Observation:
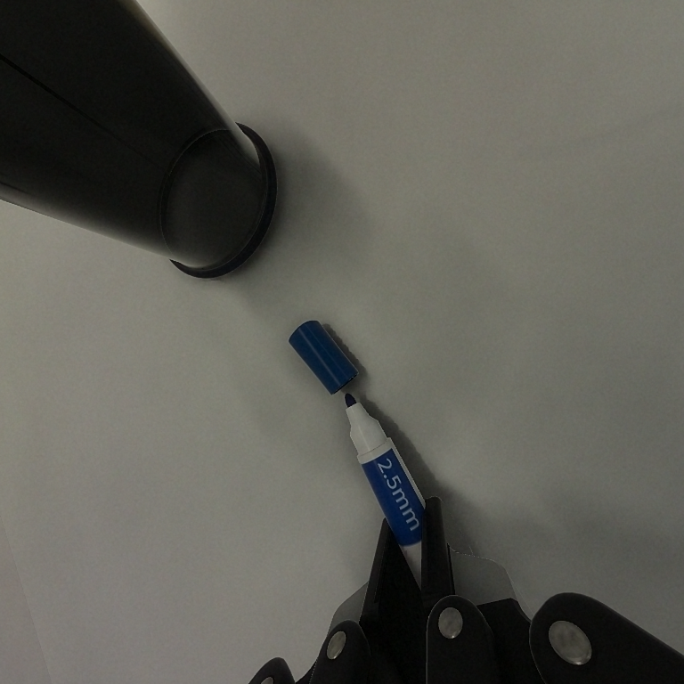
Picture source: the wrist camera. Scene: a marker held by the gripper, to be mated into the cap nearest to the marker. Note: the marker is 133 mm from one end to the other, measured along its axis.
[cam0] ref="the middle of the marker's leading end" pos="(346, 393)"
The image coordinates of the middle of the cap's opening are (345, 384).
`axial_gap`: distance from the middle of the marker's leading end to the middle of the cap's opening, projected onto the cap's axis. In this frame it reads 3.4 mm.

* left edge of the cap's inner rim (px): (333, 394)
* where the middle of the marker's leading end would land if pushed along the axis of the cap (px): (341, 387)
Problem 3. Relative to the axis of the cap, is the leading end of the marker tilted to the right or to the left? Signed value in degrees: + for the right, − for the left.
11
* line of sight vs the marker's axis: 82°
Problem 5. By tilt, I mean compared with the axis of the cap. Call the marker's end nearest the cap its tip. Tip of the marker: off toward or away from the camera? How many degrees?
Away, 7°
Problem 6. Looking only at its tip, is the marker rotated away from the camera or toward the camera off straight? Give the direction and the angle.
Away from the camera, 7°
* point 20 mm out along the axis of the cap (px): (374, 420)
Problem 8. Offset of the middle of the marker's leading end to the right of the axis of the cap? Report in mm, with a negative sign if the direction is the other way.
-2.3
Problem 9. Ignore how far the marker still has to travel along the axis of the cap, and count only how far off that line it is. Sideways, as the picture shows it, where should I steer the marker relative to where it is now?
Further right
